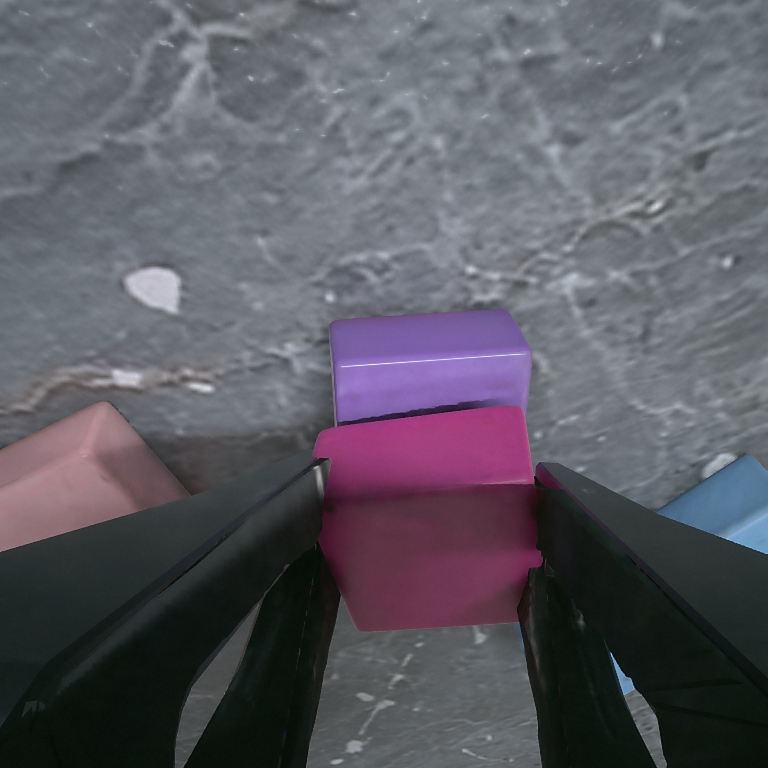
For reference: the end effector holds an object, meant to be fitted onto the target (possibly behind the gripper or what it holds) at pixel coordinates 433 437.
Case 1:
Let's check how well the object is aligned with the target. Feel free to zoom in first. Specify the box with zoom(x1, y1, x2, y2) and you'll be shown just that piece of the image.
zoom(180, 210, 600, 630)
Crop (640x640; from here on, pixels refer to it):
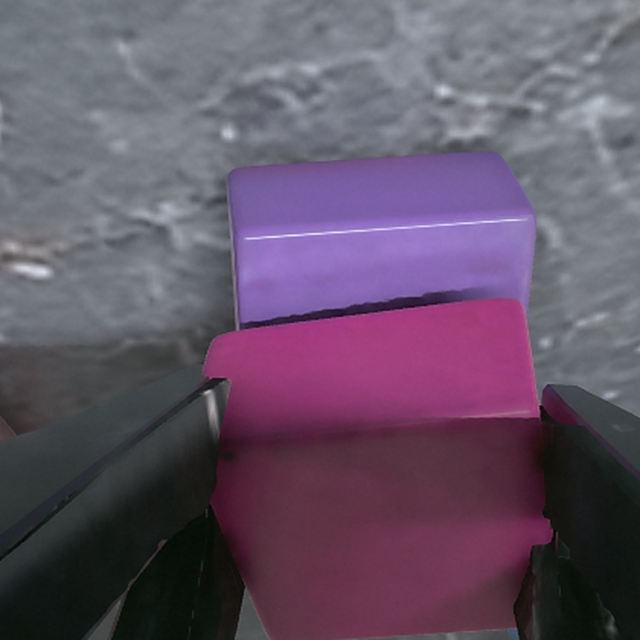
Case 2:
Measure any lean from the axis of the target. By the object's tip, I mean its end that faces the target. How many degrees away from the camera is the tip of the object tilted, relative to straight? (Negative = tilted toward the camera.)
-3°
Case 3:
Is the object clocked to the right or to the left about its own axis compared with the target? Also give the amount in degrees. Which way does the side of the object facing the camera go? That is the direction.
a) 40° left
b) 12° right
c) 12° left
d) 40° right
c
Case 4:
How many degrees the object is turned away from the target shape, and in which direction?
12° counterclockwise
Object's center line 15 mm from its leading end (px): [387, 541]
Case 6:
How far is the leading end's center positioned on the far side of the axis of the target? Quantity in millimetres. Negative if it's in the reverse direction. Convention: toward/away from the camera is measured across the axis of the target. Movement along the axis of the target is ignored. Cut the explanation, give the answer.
5.9
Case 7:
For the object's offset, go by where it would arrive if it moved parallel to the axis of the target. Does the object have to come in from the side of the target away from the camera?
Yes
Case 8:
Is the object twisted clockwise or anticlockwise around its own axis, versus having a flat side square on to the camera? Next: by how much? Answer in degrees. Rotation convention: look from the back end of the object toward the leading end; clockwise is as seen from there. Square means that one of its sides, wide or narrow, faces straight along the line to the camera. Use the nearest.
Anticlockwise, 11°
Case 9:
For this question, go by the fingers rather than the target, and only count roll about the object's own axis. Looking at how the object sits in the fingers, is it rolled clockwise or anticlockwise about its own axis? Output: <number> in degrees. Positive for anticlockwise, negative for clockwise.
11
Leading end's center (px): [389, 422]
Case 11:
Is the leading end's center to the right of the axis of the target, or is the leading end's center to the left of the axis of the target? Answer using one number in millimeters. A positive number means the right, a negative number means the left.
-1.9
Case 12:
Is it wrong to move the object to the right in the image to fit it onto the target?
No
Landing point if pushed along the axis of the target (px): [381, 393]
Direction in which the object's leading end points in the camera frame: [0.08, -0.60, 0.80]
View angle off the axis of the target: 38°
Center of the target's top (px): [386, 347]
